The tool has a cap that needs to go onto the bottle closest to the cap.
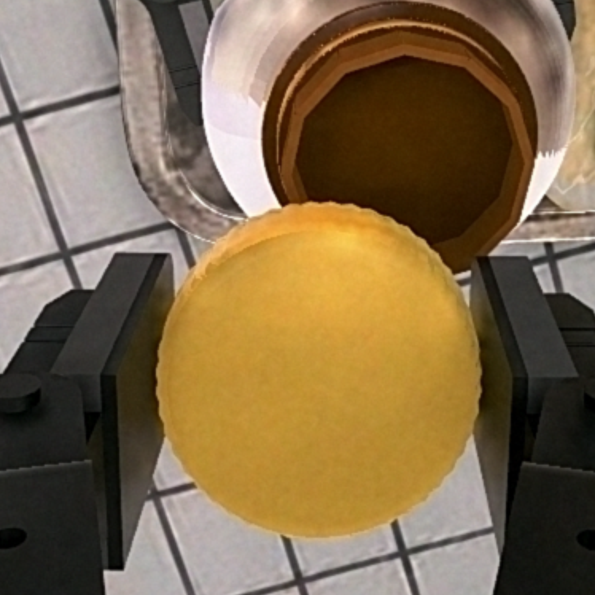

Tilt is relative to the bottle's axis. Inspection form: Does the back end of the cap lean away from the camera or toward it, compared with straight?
The back end leans 9° toward the camera.

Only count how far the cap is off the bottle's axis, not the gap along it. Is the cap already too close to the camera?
No

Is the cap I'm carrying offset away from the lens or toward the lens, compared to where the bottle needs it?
It's offset away from the lens.

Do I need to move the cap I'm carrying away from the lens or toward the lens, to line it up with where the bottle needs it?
I need to move it toward the lens.

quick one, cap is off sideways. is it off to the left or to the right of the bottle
to the left

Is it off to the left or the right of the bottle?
left
